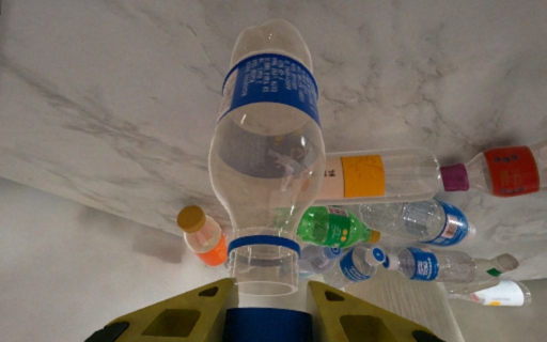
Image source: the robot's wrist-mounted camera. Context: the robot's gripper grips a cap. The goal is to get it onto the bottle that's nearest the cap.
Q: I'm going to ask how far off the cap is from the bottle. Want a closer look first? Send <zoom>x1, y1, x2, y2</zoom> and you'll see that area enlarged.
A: <zoom>170, 182, 330, 342</zoom>
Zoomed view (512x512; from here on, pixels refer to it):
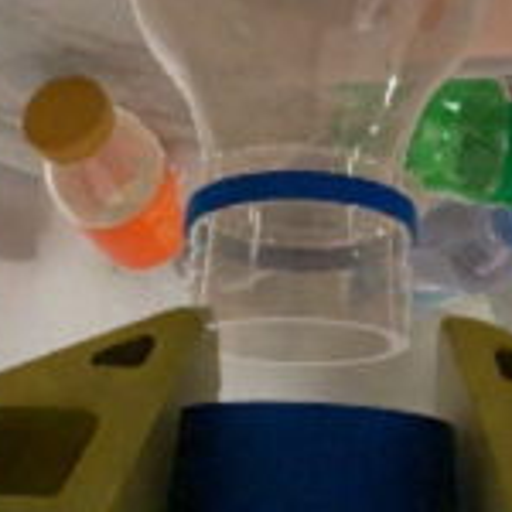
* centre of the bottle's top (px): (296, 345)
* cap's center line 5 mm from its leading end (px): (308, 484)
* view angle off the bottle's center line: 80°
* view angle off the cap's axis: 84°
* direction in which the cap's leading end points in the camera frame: [0.04, -0.79, 0.61]
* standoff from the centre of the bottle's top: 8 mm
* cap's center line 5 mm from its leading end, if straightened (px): (309, 484)
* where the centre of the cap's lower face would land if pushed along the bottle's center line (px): (315, 337)
